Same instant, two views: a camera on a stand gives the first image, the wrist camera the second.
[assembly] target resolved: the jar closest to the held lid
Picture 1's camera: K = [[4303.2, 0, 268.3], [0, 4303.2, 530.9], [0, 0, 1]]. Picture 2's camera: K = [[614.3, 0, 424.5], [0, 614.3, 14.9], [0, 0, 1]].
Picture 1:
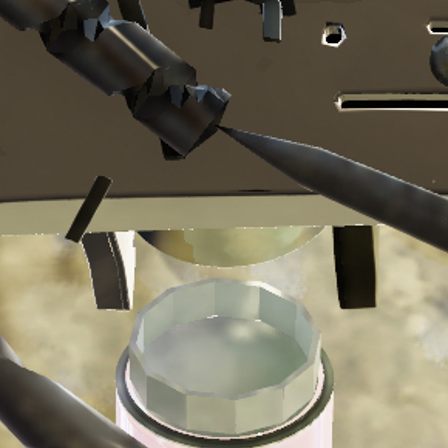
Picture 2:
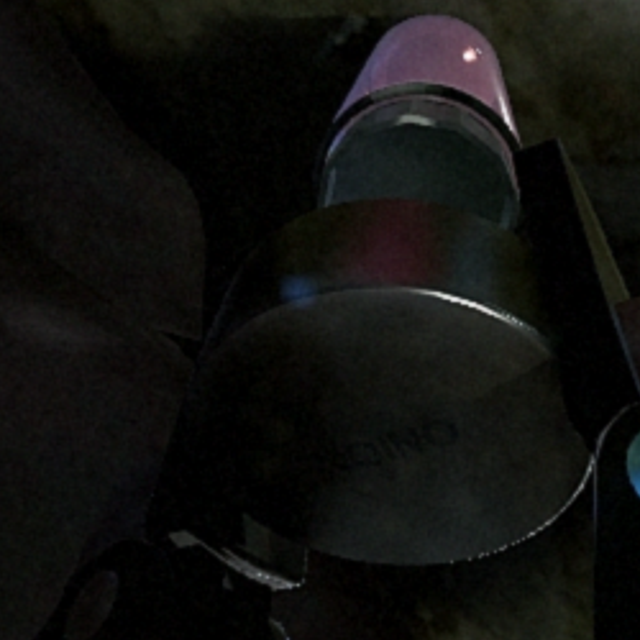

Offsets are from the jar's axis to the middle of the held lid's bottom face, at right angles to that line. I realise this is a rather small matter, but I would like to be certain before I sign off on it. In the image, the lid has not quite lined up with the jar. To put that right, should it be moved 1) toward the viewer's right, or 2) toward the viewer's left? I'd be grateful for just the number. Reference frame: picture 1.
2
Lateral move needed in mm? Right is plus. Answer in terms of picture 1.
-1.3 mm
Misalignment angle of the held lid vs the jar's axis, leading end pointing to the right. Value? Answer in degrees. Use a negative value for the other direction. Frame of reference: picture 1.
+5
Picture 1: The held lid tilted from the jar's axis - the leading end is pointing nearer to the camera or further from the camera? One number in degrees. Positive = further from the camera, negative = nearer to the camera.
+10
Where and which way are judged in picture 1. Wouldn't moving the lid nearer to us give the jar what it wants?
Yes
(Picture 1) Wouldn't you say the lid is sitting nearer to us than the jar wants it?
No
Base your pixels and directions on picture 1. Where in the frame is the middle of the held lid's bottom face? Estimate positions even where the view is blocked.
[233, 182]
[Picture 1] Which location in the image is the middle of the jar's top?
[224, 337]
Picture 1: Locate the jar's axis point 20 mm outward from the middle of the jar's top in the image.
[225, 257]
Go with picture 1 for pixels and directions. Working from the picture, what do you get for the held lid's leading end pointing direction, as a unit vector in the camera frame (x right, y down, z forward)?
[0.07, 0.61, 0.79]
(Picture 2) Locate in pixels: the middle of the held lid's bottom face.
[398, 340]
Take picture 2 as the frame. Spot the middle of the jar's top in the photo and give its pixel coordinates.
[416, 212]
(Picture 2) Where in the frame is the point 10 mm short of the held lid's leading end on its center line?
[390, 419]
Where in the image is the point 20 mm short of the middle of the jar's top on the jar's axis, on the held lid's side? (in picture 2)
[407, 278]
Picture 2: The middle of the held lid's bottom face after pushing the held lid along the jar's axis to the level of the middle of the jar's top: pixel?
[417, 200]
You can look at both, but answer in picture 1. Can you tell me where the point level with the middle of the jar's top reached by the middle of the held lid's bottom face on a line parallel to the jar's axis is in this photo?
[231, 331]
